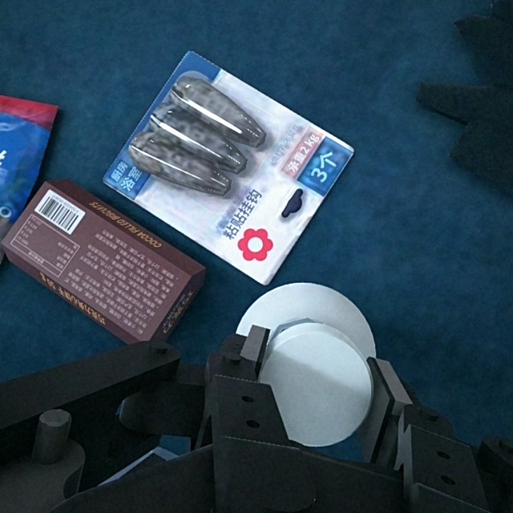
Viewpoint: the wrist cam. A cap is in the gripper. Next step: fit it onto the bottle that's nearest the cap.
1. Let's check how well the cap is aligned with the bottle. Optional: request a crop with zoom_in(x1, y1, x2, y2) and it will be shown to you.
zoom_in(220, 280, 400, 460)
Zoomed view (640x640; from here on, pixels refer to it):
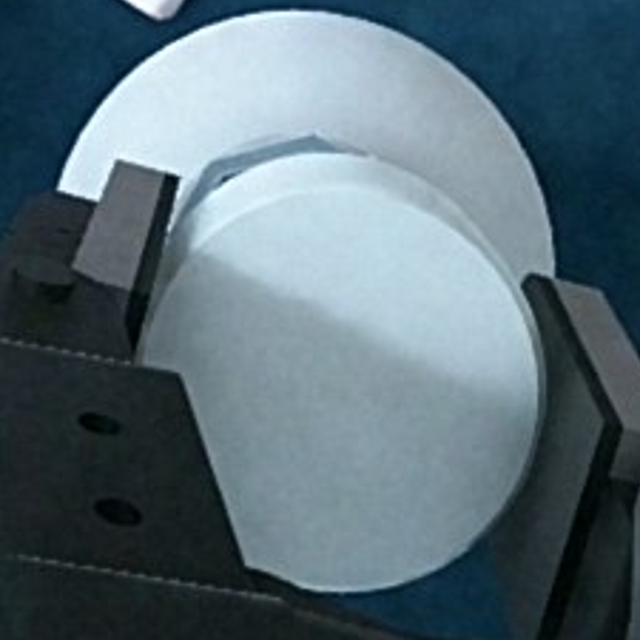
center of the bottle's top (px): (297, 277)
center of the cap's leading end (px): (327, 339)
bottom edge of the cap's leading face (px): (330, 526)
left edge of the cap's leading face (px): (142, 339)
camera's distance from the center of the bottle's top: 17.7 cm
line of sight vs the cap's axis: 13°
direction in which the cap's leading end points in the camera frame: [0.07, 0.03, 1.00]
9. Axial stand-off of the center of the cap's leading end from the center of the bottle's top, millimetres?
Can't tell exactly when looking along the axis: roughly 6 to 25 mm. A side view would settle it.
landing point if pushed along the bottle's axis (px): (325, 329)
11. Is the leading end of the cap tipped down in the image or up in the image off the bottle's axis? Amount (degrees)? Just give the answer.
up, 9°
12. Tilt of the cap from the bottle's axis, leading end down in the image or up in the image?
up
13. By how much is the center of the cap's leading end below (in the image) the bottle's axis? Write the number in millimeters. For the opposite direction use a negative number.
5.3
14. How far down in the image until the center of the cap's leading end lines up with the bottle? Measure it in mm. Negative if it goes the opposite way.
-5.3
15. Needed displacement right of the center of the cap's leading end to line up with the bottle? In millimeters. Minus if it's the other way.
-2.7
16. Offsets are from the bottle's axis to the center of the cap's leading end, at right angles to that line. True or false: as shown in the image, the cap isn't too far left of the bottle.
True
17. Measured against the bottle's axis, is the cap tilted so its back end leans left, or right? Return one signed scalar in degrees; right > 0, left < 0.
1
